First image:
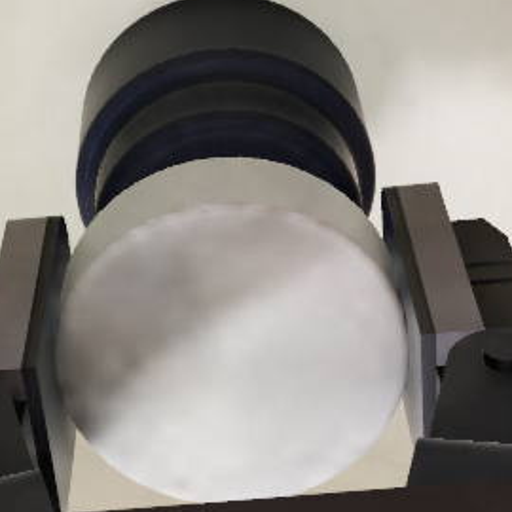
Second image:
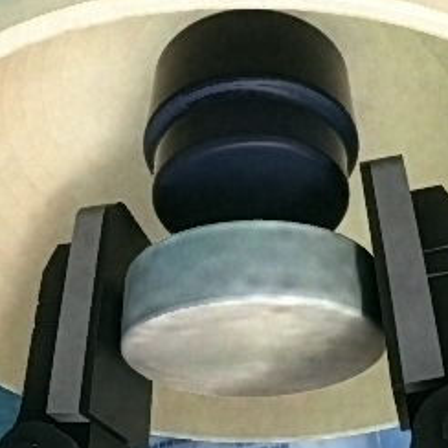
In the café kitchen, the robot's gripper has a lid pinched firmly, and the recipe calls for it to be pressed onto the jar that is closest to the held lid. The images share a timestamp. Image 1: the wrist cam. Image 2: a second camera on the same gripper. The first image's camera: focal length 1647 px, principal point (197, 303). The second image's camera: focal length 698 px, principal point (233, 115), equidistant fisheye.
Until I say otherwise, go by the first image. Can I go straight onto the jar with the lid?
No. Swing the lid's tail end 5° away from the camera, pivoting on its leading end. Then push it straight on.
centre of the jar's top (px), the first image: (229, 238)
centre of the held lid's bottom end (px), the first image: (230, 308)
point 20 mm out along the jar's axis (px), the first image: (236, 329)
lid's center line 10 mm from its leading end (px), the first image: (232, 352)
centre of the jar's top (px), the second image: (250, 210)
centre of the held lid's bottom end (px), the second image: (252, 285)
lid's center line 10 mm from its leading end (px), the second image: (254, 343)
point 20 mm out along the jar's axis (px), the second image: (249, 312)
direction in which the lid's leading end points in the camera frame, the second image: [-0.01, -0.75, 0.66]
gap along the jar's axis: 15.3 mm
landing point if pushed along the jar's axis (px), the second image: (253, 209)
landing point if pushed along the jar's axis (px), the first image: (225, 240)
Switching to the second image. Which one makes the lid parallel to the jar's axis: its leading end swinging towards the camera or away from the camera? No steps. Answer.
away
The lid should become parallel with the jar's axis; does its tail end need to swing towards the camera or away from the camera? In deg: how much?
towards, 4°
